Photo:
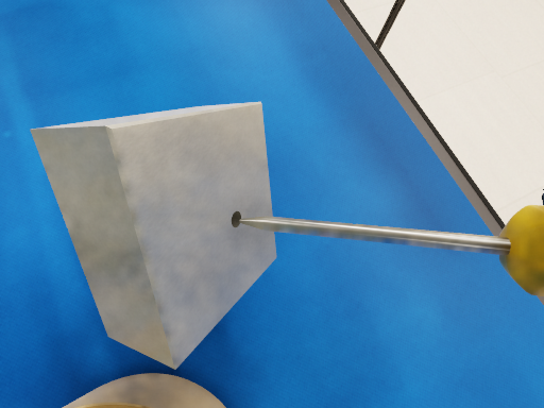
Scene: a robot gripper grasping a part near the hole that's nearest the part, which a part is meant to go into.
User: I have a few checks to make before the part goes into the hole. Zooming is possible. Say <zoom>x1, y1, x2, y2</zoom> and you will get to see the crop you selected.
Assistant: <zoom>210, 150, 330, 270</zoom>
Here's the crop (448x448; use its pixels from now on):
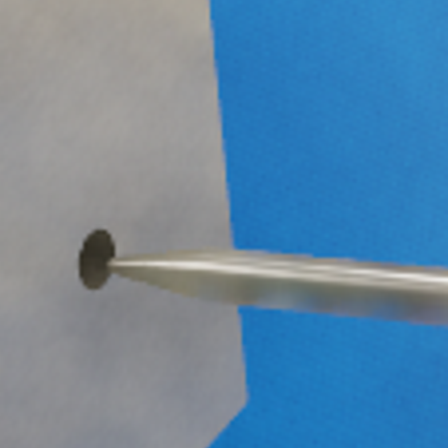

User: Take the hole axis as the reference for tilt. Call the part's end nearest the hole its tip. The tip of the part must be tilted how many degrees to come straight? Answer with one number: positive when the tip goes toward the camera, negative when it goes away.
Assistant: -11°

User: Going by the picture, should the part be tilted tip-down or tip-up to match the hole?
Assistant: tip-up

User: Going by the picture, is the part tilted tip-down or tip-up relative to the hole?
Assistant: tip-down
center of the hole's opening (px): [97, 259]
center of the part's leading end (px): [111, 265]
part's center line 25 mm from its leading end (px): [390, 293]
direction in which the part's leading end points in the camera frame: [-0.96, -0.08, 0.28]
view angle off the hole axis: 56 deg
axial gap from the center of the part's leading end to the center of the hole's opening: 1.8 mm
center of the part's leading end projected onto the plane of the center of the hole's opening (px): [95, 262]
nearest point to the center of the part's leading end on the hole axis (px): [113, 261]
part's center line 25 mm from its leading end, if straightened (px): [374, 304]
